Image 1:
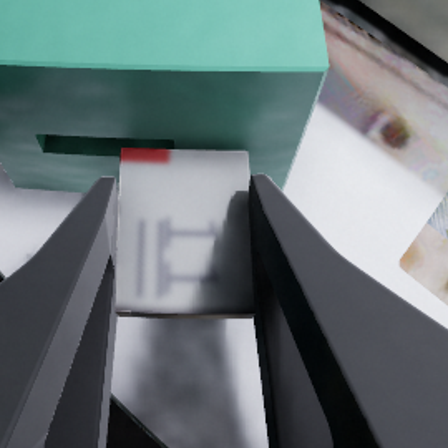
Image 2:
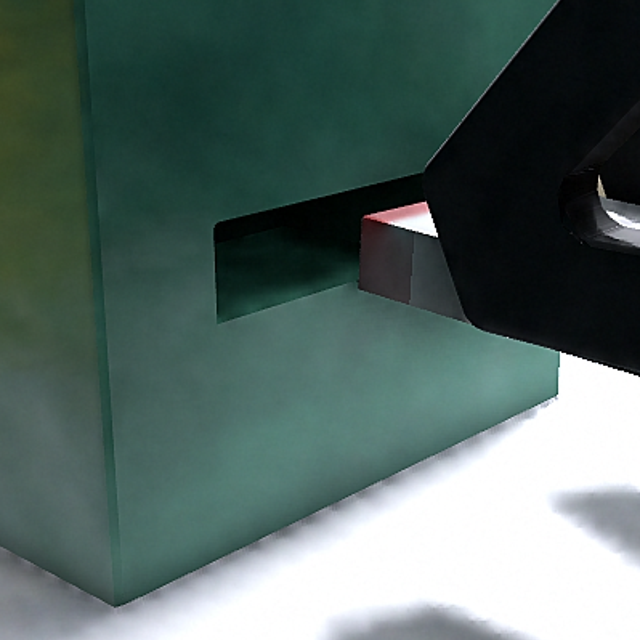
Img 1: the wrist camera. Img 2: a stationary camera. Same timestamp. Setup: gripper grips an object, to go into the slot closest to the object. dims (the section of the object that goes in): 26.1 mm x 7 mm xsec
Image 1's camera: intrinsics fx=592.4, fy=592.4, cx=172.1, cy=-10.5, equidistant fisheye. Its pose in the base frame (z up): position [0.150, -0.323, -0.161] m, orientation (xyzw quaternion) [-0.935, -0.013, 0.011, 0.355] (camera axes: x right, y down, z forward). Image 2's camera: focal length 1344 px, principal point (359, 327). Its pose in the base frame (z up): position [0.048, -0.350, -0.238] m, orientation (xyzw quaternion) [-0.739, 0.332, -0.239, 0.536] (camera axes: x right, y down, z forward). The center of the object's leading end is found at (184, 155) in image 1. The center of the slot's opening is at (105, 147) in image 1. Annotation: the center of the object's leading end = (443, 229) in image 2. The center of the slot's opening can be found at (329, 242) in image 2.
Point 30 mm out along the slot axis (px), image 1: (91, 291)
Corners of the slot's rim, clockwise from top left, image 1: (34, 133), (174, 139), (174, 158), (43, 152)
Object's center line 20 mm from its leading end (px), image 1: (182, 250)
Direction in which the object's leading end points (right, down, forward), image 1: [0.03, -0.78, 0.62]
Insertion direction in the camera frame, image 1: [0.03, -0.75, 0.66]
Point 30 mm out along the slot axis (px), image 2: (619, 308)
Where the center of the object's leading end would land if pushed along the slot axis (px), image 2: (439, 228)
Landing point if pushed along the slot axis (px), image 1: (184, 153)

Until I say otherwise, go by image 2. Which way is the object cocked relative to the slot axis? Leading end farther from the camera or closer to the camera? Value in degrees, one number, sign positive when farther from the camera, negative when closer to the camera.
-1

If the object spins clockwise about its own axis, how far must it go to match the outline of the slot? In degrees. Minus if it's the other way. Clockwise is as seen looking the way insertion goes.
-1

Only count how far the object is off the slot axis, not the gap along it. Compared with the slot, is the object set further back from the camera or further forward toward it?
Further back

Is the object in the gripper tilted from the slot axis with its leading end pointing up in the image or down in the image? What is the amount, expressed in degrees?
3° up

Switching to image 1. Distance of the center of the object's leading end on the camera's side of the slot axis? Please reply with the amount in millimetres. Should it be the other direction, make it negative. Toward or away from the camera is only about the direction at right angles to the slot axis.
-0.5
